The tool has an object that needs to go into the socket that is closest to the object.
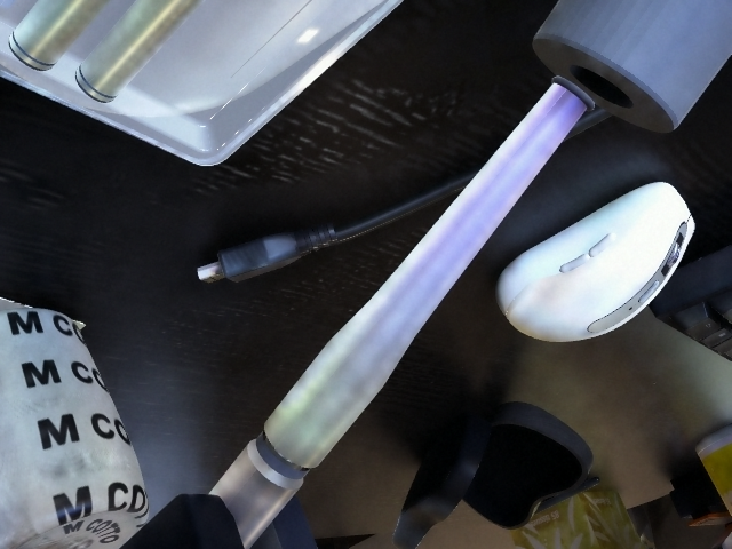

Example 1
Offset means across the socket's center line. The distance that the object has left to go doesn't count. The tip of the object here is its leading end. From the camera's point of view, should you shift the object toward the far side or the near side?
The far side

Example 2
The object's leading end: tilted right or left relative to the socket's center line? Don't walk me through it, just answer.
Right

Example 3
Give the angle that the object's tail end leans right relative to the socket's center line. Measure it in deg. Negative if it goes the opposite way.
-4.0

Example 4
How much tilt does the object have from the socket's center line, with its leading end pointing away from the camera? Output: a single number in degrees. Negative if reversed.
-1.0

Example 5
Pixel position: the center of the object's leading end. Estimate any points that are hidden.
(575, 90)

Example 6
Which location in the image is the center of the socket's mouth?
(600, 86)

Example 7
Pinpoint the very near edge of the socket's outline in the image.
(606, 79)

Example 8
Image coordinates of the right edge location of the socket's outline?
(632, 107)

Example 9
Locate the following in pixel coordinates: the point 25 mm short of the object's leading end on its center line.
(445, 251)

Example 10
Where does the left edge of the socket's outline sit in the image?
(568, 66)

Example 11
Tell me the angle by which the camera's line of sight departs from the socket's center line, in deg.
77.3

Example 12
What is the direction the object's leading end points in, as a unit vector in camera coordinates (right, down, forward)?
[0.60, -0.77, -0.20]

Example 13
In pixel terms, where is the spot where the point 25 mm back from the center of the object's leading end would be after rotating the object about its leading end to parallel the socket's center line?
(456, 260)

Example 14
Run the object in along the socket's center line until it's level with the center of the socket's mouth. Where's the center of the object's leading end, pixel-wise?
(595, 62)

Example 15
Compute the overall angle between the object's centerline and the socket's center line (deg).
4.1
